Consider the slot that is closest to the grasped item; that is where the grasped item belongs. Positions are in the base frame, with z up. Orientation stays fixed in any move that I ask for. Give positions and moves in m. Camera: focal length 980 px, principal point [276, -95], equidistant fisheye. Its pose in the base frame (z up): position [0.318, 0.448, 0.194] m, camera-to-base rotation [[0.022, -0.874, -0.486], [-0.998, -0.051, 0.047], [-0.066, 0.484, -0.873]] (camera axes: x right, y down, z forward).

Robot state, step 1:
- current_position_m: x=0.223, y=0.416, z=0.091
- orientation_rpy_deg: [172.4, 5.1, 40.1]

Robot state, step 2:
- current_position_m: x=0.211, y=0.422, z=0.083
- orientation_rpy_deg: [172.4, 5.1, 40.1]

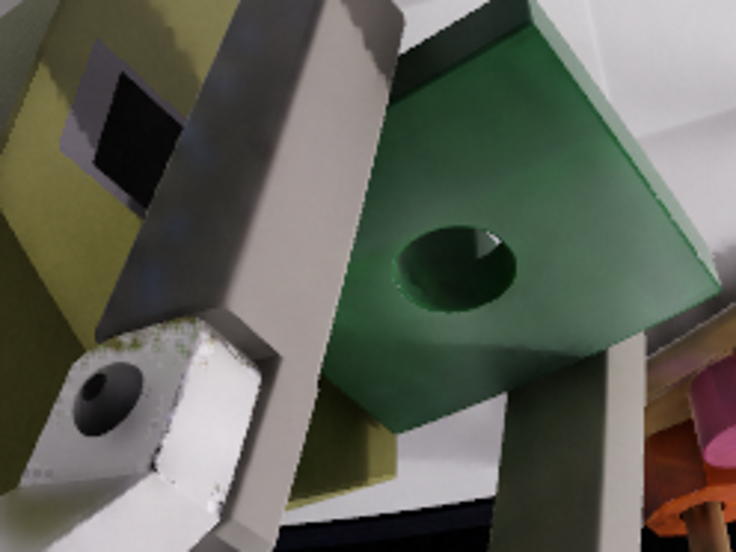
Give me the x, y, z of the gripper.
x=0.211, y=0.422, z=0.083

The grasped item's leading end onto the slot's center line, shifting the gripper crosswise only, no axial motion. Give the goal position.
x=0.220, y=0.430, z=0.075
